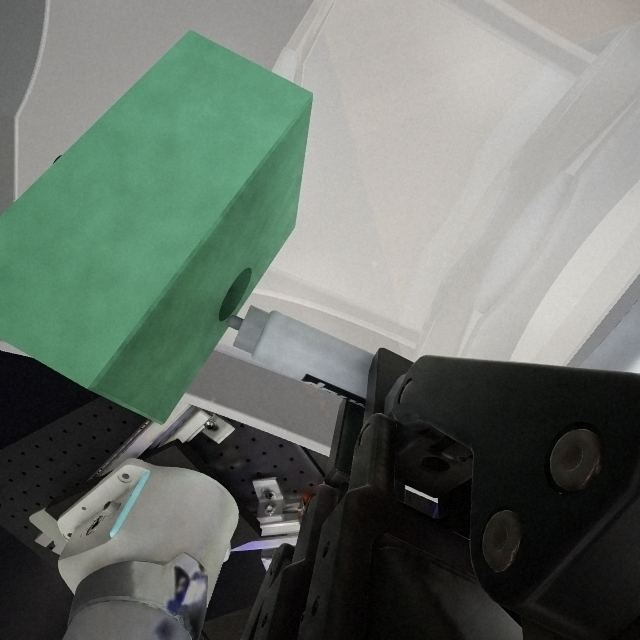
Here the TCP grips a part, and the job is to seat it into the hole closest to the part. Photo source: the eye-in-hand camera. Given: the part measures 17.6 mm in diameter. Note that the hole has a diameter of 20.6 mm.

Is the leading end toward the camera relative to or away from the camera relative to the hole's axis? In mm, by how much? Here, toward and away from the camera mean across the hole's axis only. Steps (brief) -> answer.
Leading end at (227, 318), hole at (235, 294)
Gap along the axis ≈ 3.6 mm
Pushed straight in, it lands at (217, 313)
Its miss has a component of 6.4 px toward the camera
Scale that way ≈ 0.8 px/mm
Offset = 6.4 / 0.8 = 8.0 mm
Answer: Toward, 8.0 mm
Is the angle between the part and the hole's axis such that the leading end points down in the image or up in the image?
Down
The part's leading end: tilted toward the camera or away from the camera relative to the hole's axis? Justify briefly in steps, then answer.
If it were straight, the part would be seen about 76° from end-on
It's seen about 87° from end-on
Its tail end leans 87 - 76 = 11° away from the camera, so its leading end points toward the camera
Answer: Toward
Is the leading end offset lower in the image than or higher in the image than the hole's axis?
Lower
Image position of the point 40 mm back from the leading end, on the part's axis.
(340, 368)
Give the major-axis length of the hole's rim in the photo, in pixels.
61 px
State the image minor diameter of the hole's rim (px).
16 px
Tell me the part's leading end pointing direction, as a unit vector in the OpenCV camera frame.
[-0.90, -0.41, -0.14]
